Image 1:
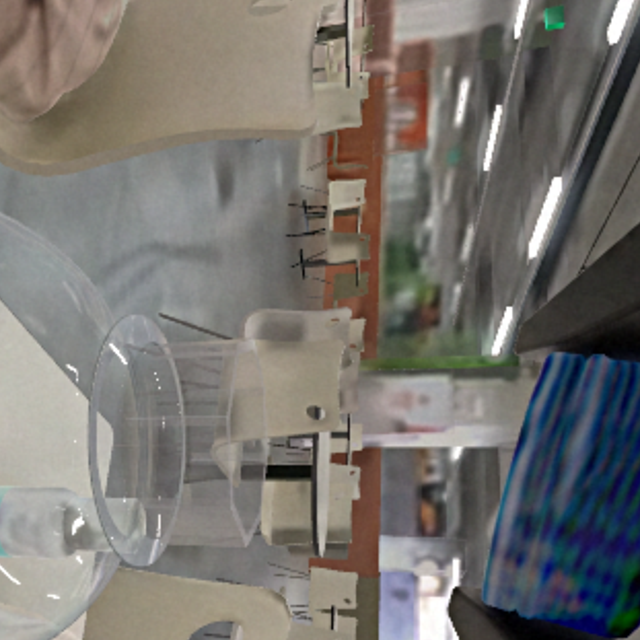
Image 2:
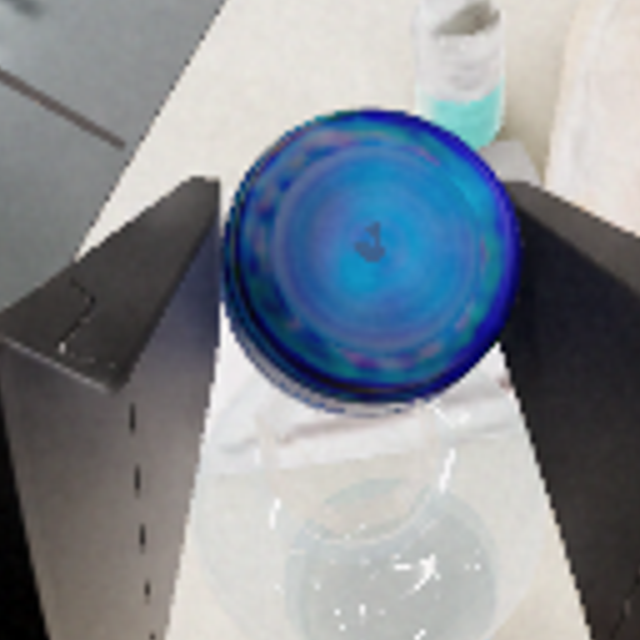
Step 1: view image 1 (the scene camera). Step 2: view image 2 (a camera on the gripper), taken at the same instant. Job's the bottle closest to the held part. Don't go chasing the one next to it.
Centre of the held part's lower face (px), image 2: [358, 279]
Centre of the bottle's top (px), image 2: [345, 426]
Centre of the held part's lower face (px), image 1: [516, 480]
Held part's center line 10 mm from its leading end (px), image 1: [608, 499]
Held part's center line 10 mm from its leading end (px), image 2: [370, 259]
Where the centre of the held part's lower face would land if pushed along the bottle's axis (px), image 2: [377, 379]
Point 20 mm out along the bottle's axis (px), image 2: [329, 377]
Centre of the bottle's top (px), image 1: [250, 442]
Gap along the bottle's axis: 33.0 mm

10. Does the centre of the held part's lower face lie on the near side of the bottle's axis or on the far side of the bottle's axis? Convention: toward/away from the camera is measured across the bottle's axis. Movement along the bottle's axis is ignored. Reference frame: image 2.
Far side

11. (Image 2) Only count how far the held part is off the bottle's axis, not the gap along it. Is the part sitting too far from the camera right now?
Yes

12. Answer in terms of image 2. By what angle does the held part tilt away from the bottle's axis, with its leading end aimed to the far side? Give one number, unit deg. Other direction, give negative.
17

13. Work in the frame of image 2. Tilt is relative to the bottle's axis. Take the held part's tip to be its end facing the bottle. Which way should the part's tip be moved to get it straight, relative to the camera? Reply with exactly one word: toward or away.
toward
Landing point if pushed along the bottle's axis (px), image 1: [259, 478]

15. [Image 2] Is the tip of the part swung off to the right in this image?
No.

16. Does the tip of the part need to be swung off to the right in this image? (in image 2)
Yes.
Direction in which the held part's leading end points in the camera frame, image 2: [-0.01, 0.34, 0.94]
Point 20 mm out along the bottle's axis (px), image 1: [412, 441]
